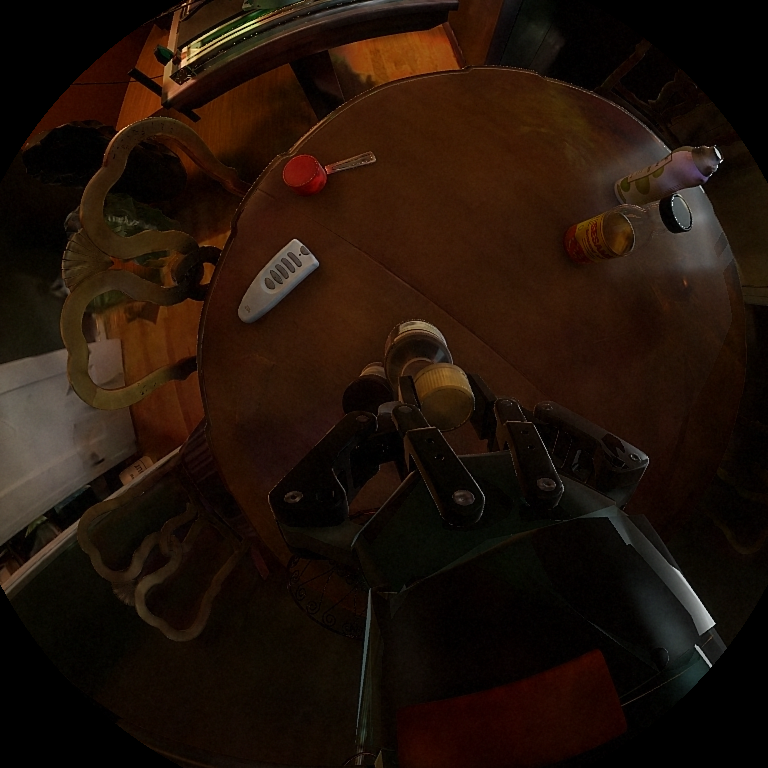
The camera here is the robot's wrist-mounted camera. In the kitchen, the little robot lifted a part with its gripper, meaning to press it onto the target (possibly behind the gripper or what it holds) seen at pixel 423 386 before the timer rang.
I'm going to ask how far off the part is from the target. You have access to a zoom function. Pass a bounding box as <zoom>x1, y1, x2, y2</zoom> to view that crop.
<zoom>350, 320, 470, 440</zoom>
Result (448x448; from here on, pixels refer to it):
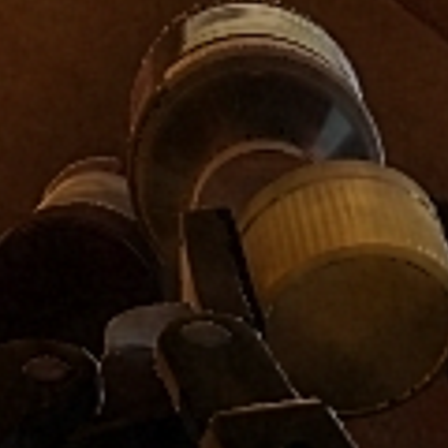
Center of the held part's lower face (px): (334, 254)
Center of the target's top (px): (276, 248)
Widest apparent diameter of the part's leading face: 218 px
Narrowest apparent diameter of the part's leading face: 175 px
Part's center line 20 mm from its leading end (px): (357, 341)
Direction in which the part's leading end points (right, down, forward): [-0.01, -0.58, 0.81]
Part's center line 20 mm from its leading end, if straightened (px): (350, 292)
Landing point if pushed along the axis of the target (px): (325, 233)
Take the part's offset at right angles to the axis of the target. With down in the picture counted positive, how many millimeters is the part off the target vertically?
-2.5 mm
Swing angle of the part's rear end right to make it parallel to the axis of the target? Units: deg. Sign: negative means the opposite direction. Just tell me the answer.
-4
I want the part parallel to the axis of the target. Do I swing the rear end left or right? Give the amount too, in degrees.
Left, 4°
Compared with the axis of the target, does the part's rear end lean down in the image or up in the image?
Down
